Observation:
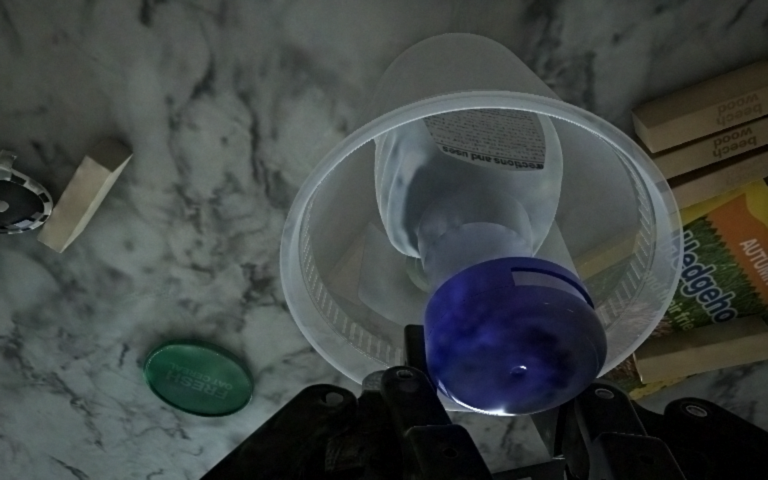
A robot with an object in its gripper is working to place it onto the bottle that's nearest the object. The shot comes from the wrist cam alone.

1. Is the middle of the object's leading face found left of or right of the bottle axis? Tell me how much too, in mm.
right, 5 mm
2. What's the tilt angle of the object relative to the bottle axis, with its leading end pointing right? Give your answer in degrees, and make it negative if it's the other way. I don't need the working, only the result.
-2.4
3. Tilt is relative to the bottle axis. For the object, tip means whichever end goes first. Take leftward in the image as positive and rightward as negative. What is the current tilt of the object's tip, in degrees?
2.4°
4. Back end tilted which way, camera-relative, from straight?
Away from the camera.
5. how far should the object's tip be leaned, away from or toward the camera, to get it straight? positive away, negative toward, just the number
+3.8°
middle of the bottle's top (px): [477, 267]
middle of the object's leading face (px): [505, 319]
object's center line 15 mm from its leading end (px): [517, 369]
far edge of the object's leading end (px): [512, 370]
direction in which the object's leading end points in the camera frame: [0.01, -0.61, 0.79]
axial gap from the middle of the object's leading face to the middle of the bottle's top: 22 mm
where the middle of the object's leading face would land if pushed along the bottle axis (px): [495, 264]
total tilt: 4.5 degrees
